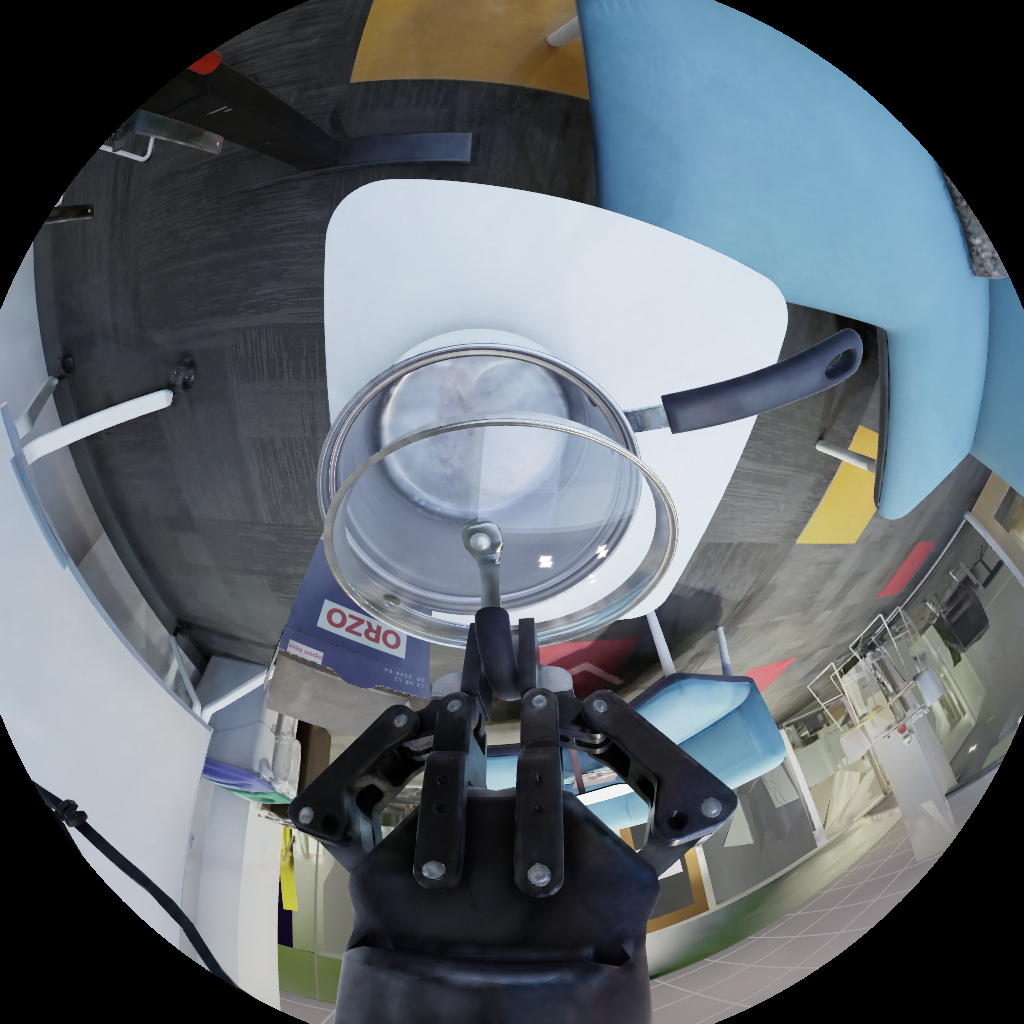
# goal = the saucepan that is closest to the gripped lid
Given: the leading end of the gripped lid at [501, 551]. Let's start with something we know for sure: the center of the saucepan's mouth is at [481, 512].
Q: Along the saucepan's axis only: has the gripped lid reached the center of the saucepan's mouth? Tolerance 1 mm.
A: No
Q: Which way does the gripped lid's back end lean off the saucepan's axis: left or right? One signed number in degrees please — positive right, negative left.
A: -3
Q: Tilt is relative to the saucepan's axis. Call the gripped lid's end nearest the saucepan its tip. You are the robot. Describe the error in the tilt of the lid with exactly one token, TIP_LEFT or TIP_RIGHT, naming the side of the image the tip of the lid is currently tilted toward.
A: TIP_RIGHT
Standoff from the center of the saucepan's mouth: 22.6 mm
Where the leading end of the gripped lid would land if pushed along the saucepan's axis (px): [498, 523]
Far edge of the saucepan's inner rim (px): [491, 612]
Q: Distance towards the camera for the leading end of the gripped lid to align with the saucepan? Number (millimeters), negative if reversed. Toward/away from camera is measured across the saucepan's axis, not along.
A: 8.0
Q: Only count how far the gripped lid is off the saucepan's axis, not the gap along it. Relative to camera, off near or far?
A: Far
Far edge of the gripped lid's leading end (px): [506, 626]
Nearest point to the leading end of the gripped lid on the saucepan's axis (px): [482, 541]
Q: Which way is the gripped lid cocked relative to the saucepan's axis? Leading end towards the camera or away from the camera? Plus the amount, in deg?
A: Towards, 7°
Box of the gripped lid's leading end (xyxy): [342, 409, 658, 626]
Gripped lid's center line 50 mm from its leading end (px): [504, 644]
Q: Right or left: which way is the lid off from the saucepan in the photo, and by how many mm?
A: Right, 8.7 mm
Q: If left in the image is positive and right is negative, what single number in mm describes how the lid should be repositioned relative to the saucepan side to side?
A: +8.7 mm
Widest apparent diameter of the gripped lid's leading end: 317 px
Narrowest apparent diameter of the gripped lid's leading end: 216 px
